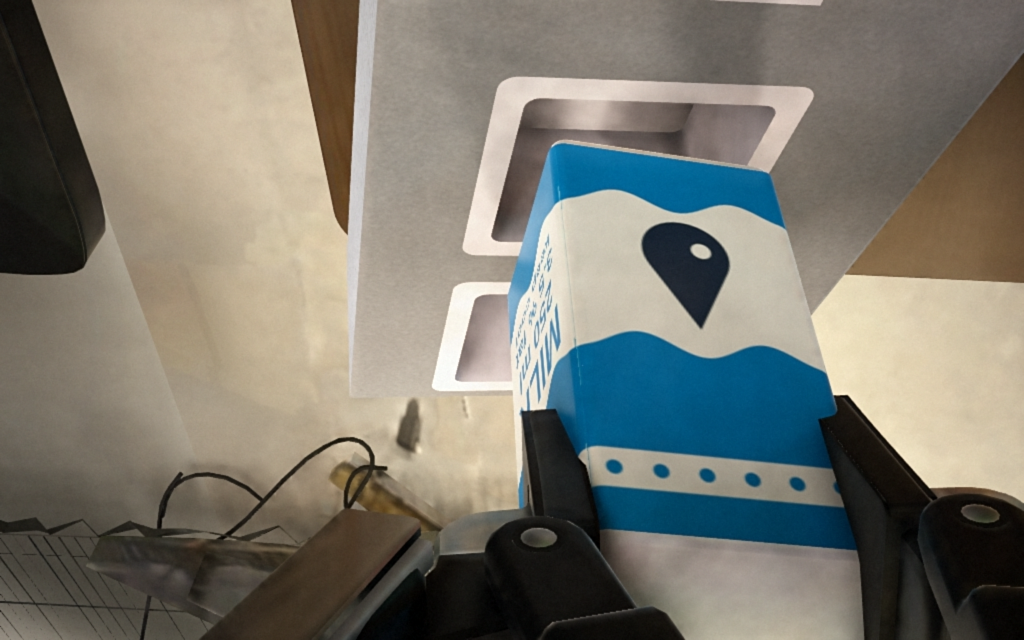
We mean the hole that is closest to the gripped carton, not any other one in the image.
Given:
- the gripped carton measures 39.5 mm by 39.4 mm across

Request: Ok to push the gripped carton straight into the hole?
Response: Not yet. Tilt the gripped carton's back end 14° away from the viewer, pivoting on its leading end. Twist it 3° anticlockwise, as seen from its back end. Then push it straight in.
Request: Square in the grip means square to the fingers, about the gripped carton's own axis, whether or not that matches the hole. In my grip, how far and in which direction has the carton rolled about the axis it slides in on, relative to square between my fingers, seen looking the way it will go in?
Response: 12° clockwise
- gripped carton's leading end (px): [631, 230]
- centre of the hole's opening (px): [624, 179]
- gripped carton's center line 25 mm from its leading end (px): [647, 333]
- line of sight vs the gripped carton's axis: 44°
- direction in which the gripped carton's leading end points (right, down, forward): [-0.04, -0.75, 0.66]
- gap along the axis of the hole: 0.0114 m
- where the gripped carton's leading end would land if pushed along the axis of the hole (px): [623, 178]
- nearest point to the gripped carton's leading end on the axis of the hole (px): [632, 230]
